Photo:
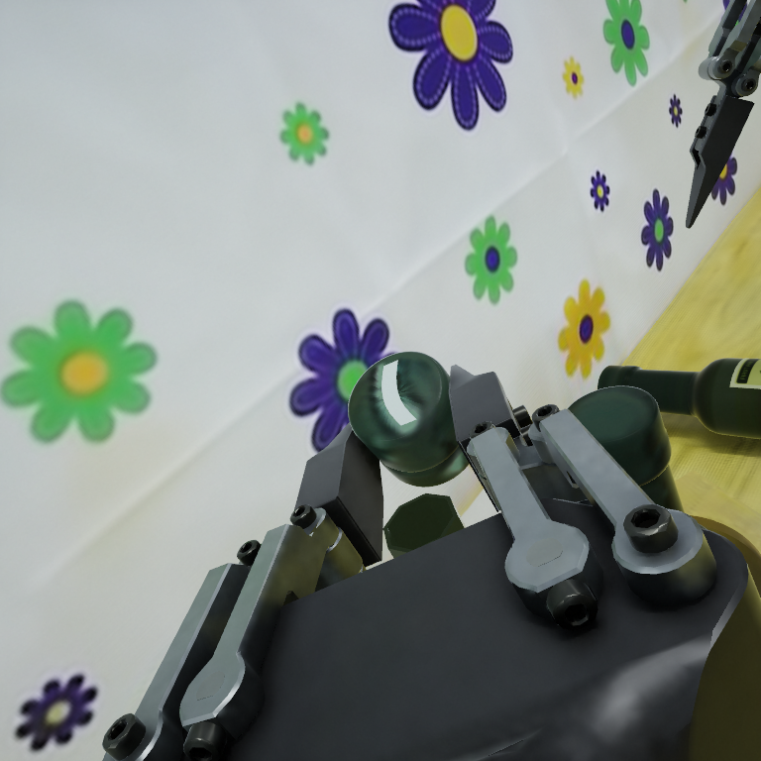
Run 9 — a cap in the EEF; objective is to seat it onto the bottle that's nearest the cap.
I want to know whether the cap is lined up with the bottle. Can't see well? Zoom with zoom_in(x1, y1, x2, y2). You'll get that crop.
zoom_in(330, 300, 660, 630)
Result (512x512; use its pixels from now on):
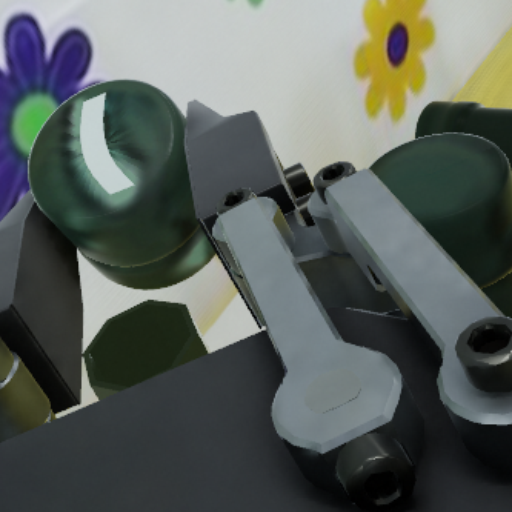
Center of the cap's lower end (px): (160, 220)
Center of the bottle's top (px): (138, 343)
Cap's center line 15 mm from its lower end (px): (130, 183)
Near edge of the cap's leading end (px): (199, 275)
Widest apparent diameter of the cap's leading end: 156 px
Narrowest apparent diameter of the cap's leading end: 127 px
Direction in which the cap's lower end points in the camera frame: [0.44, 0.53, 0.72]
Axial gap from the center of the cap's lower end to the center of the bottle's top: 23.4 mm
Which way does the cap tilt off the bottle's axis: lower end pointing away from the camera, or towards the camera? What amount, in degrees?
22° away
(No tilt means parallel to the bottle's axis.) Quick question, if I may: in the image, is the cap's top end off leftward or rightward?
It is off 8° leftward.
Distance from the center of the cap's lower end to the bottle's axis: 16.0 mm
